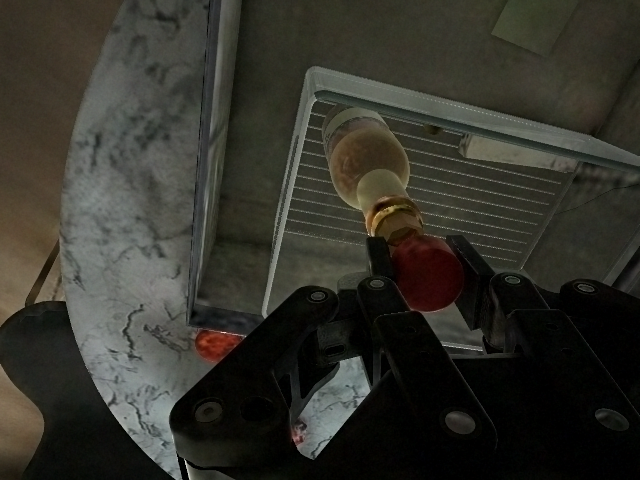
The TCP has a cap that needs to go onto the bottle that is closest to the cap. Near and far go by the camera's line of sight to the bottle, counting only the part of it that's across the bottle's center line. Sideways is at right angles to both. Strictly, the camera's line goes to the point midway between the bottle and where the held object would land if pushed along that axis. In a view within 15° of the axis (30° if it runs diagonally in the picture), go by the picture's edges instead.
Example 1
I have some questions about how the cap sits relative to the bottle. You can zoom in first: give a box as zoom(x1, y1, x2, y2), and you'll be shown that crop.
zoom(300, 170, 470, 340)
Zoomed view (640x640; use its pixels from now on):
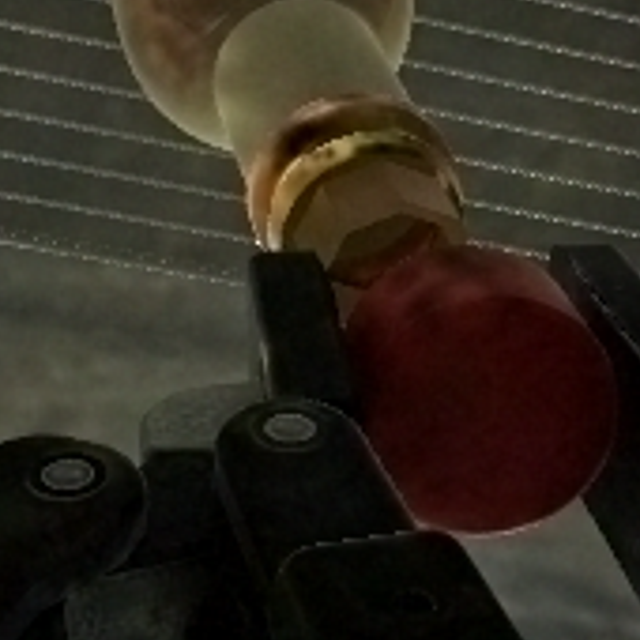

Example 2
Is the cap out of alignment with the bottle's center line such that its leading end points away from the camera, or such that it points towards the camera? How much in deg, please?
Away, 10 deg

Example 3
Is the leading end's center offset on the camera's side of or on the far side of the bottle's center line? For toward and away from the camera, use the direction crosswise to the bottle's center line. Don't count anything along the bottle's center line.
Camera's side

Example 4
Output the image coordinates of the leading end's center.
[457, 360]

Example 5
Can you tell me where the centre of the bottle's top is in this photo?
[393, 276]

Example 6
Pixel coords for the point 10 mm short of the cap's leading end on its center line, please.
[482, 405]

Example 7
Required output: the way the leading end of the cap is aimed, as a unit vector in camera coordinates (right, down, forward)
[0.00, -0.36, 0.93]

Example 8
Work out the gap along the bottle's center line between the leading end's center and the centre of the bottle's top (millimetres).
24 mm

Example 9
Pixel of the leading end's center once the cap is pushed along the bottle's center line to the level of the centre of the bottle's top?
[397, 240]
